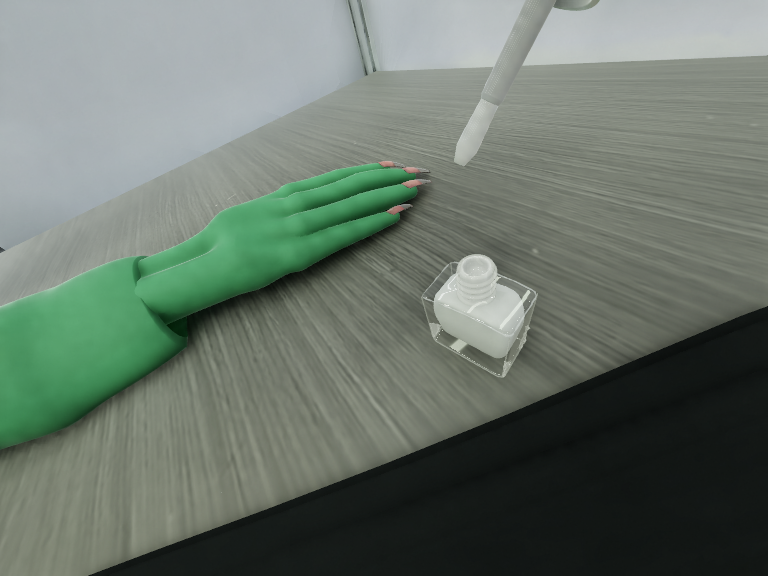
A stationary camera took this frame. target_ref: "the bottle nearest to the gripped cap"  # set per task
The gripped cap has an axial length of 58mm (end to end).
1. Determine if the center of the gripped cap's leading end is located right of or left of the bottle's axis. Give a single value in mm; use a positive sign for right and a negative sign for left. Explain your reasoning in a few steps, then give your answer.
Bottom at (459, 163), bottle at (475, 265)
Gap along the axis ≈ 31.3 mm
Pushed straight in, it lands at (464, 267)
Its miss has a component of 11.1 px left
Scale that way ≈ 3.57 px/mm
Offset = 11.1 / 3.57 = 3.1 mm
Final answer: -3.1
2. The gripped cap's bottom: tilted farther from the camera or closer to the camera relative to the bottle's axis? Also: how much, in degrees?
closer, 17°
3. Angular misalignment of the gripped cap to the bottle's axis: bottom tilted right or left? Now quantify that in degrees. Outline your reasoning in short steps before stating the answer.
Bottom at (459, 163)
20 mm back along its center line: (518, 43)
If it were straight, that would be at (452, 39)
The difference has a component of 71.5 px right
At about 6.82 px/mm, that's 71.5 / 6.82 = 10.5 mm
Its tail end leans asin(10.5 / 20) = 32° that way, so its bottom points left
Final answer: left, 32°
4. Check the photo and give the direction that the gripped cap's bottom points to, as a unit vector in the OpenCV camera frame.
[-0.34, 0.74, 0.59]
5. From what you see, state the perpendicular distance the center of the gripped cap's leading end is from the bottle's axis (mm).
3.1 mm
